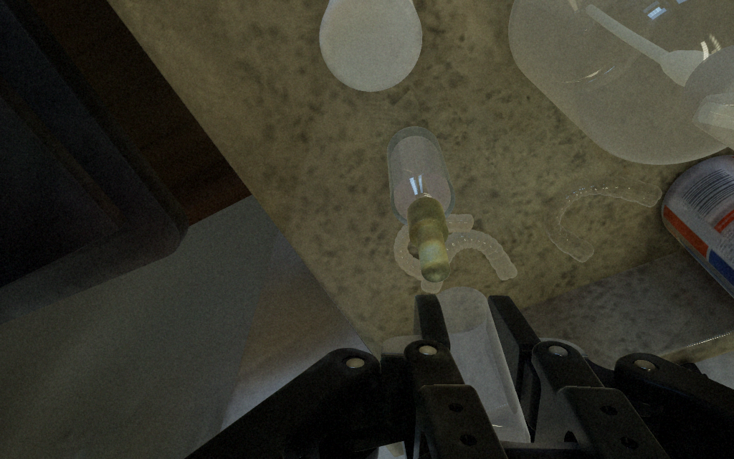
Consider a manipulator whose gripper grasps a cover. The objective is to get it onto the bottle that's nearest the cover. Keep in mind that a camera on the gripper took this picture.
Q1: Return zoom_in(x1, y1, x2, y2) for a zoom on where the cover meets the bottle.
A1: zoom_in(300, 170, 550, 420)
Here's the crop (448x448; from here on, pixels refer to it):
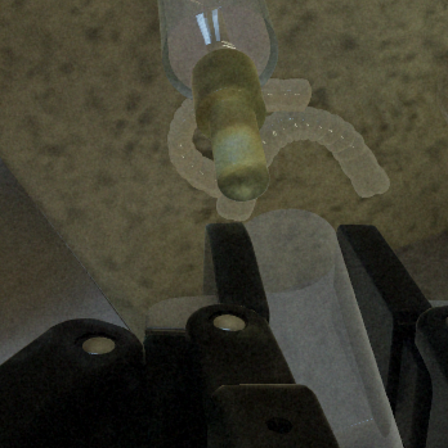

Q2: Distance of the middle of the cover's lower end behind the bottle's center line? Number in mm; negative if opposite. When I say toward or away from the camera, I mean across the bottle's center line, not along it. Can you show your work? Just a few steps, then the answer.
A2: Leading end at (283, 251), bottle at (244, 183)
Gap along the axis ≈ 31.4 mm
Pushed straight on, it lands at (262, 158)
Its miss has a component of 21.2 px toward the viewer
Scale that way ≈ 3.52 px/mm
Offset = 21.2 / 3.52 = 6.0 mm
So: -6.0

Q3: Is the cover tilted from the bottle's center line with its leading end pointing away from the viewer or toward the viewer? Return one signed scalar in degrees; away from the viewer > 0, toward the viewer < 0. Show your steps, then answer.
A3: If it were straight, the cover would be seen about 42° from end-on
It's seen about 40° from end-on
Its rear end leans 42 - 40 = 2° toward the viewer, so its leading end points away from the viewer
So: 2

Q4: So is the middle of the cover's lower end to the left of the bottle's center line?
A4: no

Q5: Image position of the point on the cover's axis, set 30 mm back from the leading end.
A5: (312, 368)

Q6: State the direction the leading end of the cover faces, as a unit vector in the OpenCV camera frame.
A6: [0.01, -0.50, 0.87]
